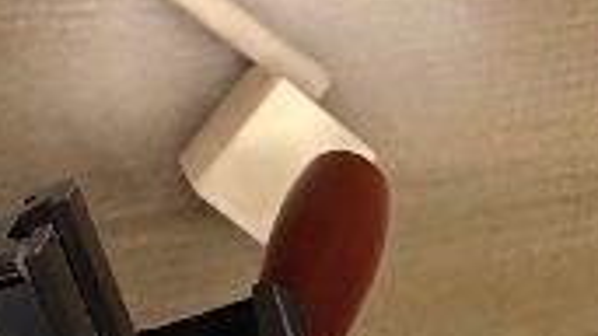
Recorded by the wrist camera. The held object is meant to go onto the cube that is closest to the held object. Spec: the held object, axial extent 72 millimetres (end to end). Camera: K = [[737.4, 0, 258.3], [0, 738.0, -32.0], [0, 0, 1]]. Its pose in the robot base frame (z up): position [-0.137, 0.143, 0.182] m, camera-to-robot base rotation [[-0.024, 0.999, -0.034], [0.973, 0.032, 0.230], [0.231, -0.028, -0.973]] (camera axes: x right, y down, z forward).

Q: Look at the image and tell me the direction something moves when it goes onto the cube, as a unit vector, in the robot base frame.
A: [0.00, 0.00, -1.00]
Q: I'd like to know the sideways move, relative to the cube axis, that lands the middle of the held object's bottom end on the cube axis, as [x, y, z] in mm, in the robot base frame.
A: [1.5, -5.3, 0.0]
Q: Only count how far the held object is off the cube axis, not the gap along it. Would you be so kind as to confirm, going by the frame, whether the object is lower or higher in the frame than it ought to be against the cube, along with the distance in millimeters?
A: Higher, 1.4 mm
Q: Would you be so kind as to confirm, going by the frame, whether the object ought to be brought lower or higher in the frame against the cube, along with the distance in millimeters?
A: Lower, 1.4 mm
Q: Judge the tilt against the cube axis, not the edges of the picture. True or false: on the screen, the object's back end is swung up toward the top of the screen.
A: False
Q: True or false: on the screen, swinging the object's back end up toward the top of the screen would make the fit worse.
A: False
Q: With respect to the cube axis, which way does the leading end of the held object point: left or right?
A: right
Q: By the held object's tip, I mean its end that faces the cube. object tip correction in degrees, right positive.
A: -30
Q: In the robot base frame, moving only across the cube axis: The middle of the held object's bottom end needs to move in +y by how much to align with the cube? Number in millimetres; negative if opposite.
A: -5.3
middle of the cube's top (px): [290, 173]
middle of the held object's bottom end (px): [345, 189]
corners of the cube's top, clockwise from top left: [283, 75], [380, 156], [297, 270], [193, 190]
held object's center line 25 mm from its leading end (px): [315, 274]
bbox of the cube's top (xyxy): [193, 75, 380, 270]
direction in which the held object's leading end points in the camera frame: [0.30, -0.27, 0.92]
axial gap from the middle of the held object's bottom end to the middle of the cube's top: 19.4 mm
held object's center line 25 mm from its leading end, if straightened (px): [400, 231]
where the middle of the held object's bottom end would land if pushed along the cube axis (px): [314, 165]
